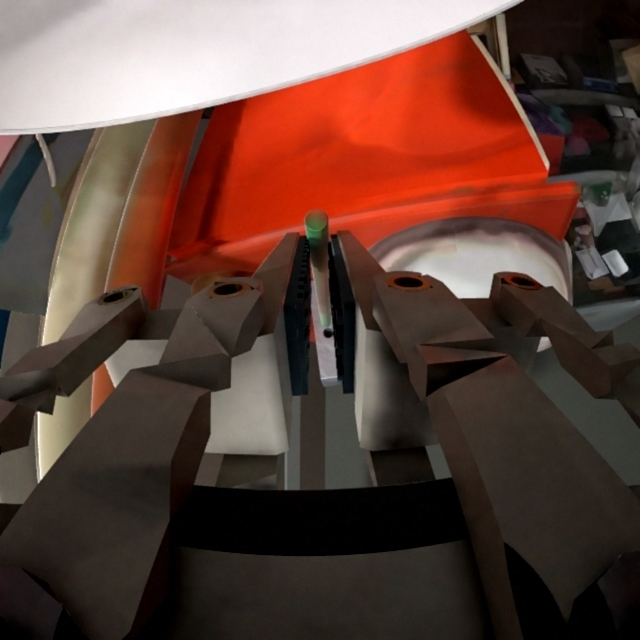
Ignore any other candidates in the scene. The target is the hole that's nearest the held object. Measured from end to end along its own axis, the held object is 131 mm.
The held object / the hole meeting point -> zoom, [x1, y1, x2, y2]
[280, 280, 380, 380]
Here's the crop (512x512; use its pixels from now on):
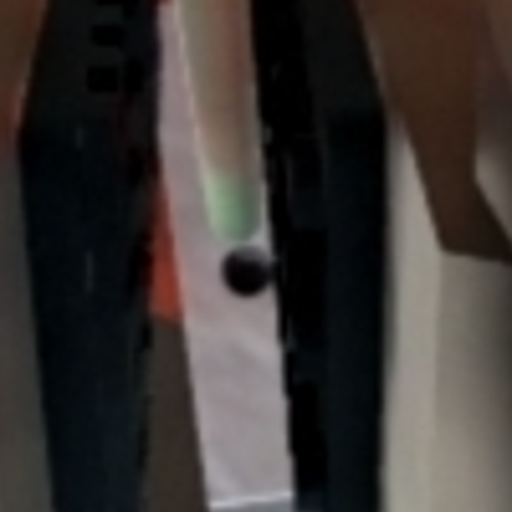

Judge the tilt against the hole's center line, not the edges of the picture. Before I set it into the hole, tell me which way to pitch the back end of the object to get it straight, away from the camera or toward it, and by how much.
Away from the camera by 4°

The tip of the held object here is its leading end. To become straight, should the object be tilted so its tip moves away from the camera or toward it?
It should be tilted so its tip moves toward the camera.

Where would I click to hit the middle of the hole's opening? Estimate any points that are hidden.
(247, 271)

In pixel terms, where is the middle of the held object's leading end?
(235, 217)

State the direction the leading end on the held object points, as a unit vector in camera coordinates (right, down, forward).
[0.04, 0.22, 0.97]

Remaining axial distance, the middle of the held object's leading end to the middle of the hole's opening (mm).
Hard to tell when looking along the axis: about 19 to 44 mm. A side view would help.

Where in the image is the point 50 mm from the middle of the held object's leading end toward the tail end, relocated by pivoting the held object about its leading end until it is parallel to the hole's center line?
(220, 72)

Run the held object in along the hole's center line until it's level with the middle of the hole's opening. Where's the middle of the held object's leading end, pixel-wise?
(240, 269)
